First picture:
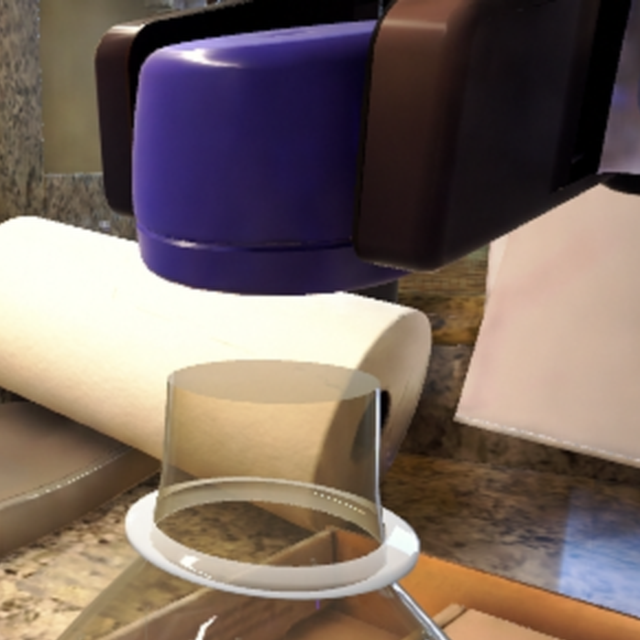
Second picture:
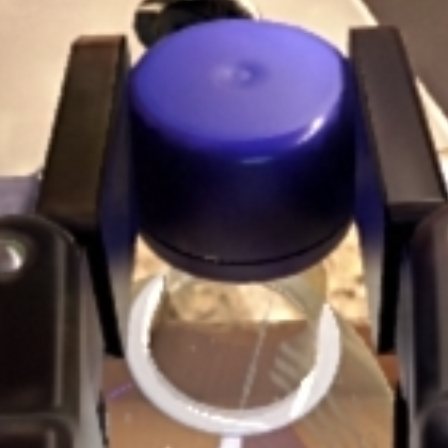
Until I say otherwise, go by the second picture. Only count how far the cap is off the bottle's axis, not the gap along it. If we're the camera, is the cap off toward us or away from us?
away from us

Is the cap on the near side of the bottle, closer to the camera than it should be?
No

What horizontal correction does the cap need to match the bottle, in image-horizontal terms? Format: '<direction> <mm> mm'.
right 2 mm

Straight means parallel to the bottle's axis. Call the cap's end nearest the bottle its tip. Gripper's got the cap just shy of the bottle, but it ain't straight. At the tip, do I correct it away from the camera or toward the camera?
Away

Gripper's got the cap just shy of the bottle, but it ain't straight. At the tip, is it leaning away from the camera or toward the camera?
Toward

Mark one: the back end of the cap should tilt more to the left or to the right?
right

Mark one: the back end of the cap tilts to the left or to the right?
left
